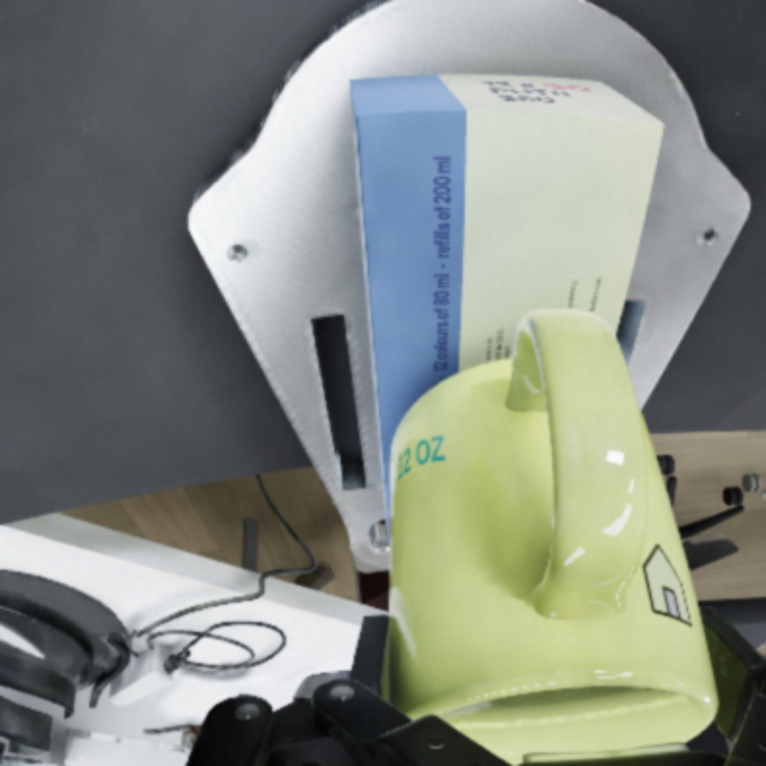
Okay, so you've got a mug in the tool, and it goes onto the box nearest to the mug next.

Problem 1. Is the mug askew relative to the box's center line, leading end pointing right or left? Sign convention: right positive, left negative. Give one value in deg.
6.5

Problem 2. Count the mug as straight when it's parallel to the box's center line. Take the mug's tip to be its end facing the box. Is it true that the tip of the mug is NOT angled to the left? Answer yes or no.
yes

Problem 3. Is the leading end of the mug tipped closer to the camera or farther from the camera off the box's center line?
farther

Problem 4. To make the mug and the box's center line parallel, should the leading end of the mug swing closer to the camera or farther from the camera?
closer

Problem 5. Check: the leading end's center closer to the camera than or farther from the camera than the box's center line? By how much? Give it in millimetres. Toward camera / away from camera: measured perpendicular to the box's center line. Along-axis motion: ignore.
farther, 11.4 mm

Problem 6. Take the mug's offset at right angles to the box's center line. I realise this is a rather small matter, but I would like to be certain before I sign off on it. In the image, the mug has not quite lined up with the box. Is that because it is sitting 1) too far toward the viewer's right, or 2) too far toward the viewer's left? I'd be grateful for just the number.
1

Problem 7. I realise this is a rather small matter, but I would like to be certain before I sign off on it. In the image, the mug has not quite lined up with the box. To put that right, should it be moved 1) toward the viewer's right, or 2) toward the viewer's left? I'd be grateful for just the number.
2

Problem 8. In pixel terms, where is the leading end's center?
(520,458)

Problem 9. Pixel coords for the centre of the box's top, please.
(491,423)

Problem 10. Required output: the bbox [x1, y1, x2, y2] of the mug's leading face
[391, 354, 646, 533]

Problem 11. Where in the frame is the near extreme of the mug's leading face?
(491,358)

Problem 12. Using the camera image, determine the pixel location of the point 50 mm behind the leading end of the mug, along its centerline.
(538,587)

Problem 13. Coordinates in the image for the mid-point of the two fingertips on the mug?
(537,625)

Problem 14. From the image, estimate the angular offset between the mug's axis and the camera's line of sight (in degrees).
47.3 degrees

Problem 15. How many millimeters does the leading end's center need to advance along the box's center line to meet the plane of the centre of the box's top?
8.0 mm

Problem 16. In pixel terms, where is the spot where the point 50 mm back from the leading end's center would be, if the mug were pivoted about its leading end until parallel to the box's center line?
(559,587)

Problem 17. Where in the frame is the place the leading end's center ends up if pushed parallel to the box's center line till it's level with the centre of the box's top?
(515,440)
